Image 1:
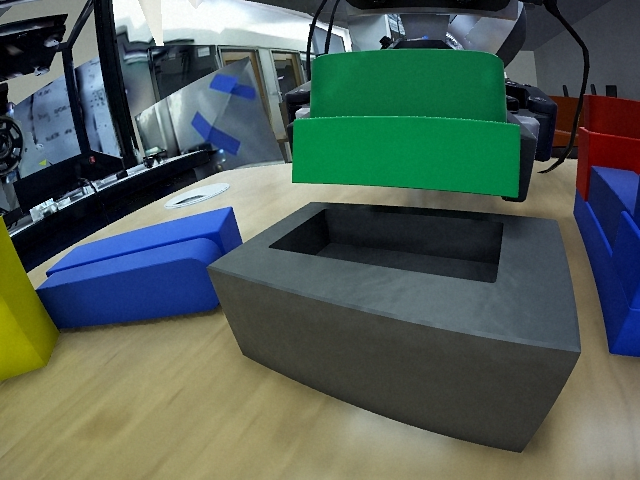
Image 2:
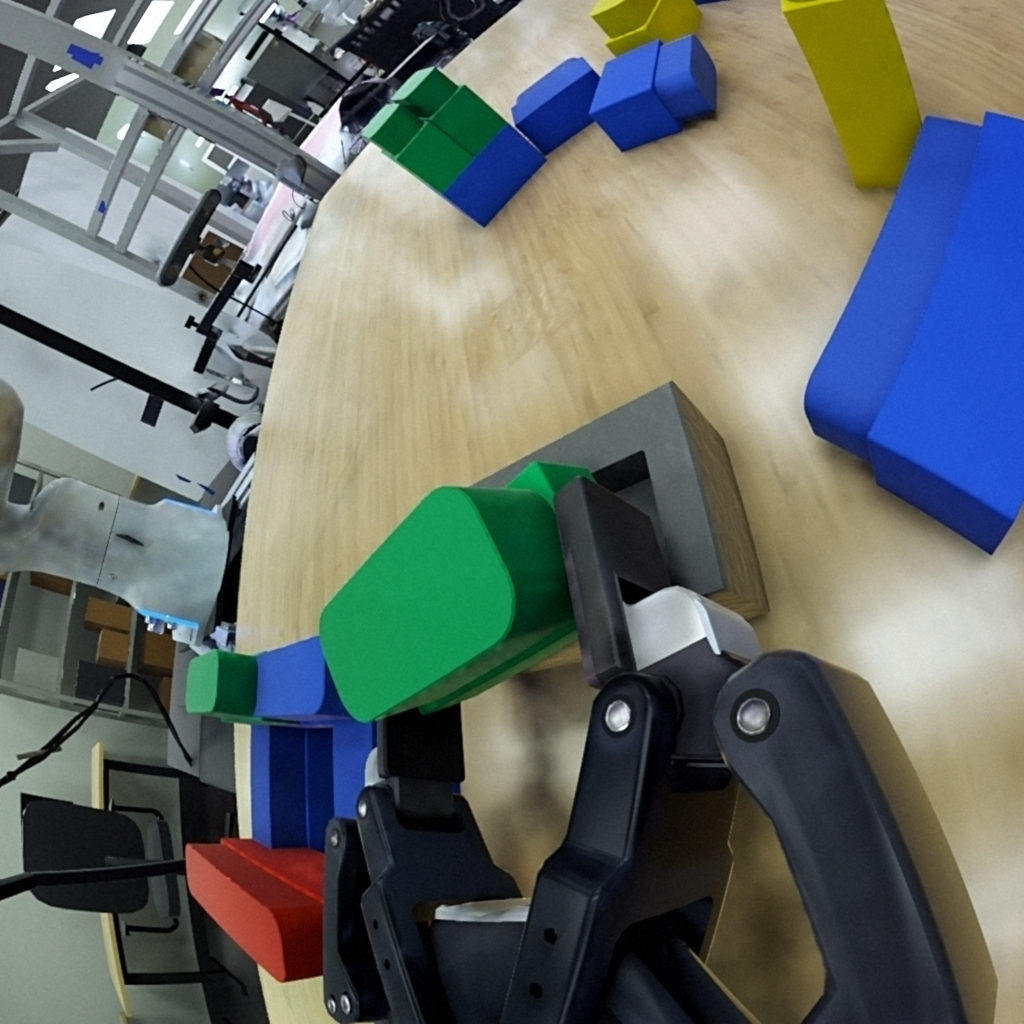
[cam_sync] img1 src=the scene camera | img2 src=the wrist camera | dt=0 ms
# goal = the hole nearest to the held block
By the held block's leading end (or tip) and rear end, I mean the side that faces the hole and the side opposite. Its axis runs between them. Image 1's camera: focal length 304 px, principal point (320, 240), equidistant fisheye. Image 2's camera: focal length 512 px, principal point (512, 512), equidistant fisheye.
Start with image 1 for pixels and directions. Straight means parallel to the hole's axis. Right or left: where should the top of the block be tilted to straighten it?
left
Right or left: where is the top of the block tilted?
right
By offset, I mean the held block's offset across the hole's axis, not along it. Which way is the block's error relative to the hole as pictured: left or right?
Right
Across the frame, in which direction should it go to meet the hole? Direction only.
left
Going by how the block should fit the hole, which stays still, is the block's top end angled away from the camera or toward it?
The top end is angled 16 degrees away from the camera.
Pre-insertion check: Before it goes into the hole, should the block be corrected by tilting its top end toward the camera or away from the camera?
Its top end should be tilted 16° toward the camera.
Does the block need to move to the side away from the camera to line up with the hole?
No
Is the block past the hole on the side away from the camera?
Yes
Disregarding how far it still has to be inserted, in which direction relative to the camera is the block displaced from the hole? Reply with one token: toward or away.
away
